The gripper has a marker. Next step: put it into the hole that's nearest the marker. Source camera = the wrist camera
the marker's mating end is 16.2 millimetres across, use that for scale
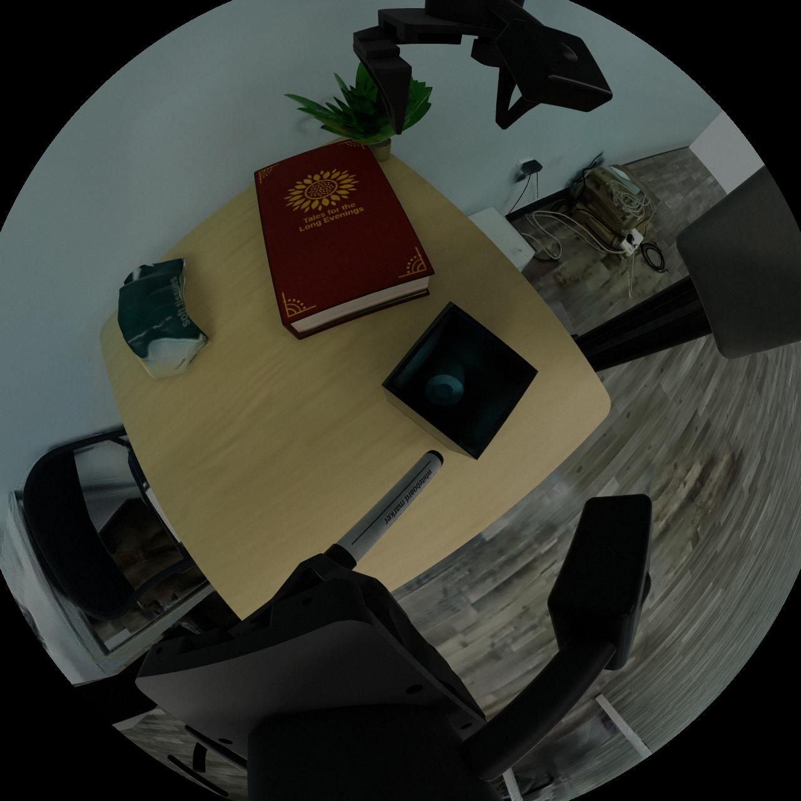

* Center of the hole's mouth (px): (444, 390)
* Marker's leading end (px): (435, 457)
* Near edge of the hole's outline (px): (445, 383)
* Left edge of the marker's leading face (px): (427, 453)
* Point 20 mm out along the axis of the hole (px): (442, 403)
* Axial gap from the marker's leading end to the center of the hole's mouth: 0.0907 m
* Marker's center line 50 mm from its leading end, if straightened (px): (426, 513)
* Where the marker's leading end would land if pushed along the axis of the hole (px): (445, 388)
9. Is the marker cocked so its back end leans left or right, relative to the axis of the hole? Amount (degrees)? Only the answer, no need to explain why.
Left, 22°
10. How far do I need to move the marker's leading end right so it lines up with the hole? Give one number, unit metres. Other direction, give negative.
-0.0012
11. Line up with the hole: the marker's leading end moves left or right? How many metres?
Left, 0.0012 m
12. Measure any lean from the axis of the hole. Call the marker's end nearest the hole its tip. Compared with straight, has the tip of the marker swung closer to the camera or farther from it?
farther
